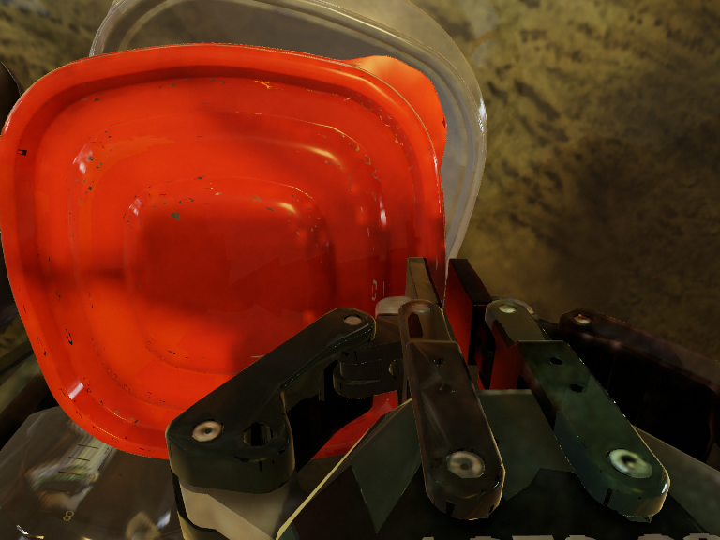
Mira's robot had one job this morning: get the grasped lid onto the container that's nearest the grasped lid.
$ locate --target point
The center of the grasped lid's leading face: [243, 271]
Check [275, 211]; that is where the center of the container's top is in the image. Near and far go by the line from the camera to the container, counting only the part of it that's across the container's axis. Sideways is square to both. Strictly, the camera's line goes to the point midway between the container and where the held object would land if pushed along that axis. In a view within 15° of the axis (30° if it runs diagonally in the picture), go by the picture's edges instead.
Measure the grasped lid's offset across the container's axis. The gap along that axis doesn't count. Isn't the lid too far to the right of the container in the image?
No
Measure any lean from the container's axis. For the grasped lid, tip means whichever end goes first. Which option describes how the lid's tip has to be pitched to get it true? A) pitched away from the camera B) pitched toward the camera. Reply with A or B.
B
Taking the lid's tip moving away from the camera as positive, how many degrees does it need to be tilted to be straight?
-5.6°
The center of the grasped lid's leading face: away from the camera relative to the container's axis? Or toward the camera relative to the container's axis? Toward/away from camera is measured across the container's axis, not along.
Away
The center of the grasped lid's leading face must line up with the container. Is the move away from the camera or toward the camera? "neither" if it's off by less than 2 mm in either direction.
Toward
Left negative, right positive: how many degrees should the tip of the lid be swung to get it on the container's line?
-3.2°
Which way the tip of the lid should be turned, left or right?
It should be turned to the left.
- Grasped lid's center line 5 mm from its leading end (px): [240, 275]
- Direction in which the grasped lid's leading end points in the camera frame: [-0.02, -0.31, 0.95]
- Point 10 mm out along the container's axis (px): [271, 219]
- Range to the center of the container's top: 18.9 cm
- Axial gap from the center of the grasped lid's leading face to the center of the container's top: 19 mm
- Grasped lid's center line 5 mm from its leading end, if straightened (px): [240, 277]
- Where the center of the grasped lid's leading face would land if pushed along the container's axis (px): [252, 252]
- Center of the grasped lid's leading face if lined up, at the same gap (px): [267, 226]
